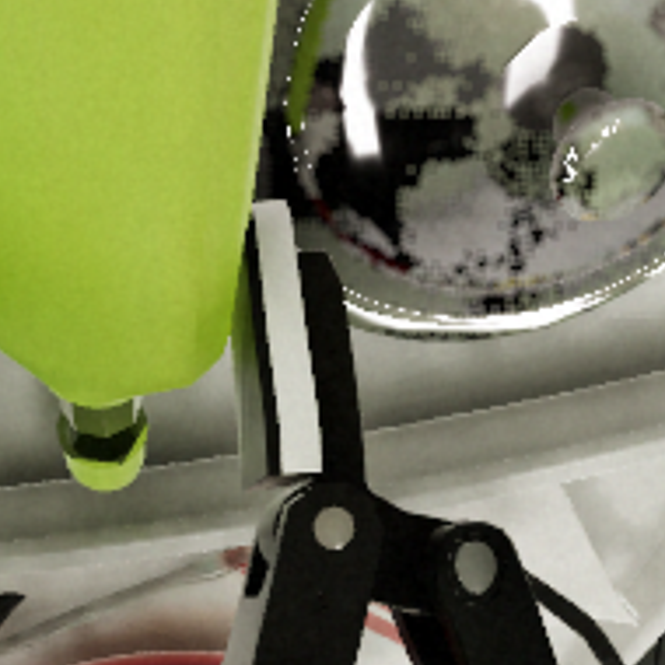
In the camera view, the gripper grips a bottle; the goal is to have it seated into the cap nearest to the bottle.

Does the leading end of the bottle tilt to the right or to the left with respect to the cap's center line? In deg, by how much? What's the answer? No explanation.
Left, 1 deg
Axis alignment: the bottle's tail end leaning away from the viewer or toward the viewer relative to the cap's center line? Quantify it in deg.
Away, 6 deg
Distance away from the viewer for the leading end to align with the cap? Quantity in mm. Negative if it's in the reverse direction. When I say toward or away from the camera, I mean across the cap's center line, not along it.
8.7
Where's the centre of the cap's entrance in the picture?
(102, 427)
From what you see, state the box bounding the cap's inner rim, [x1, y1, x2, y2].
[65, 394, 139, 461]
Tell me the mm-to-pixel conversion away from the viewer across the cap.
4.2
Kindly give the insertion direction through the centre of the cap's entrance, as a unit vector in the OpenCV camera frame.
[0.01, 0.53, 0.85]
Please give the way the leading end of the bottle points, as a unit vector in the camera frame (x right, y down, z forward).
[0.01, 0.62, 0.79]
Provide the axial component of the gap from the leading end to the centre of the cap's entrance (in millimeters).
29.9 mm
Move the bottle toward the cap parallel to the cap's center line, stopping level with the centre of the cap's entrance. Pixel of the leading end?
(107, 463)
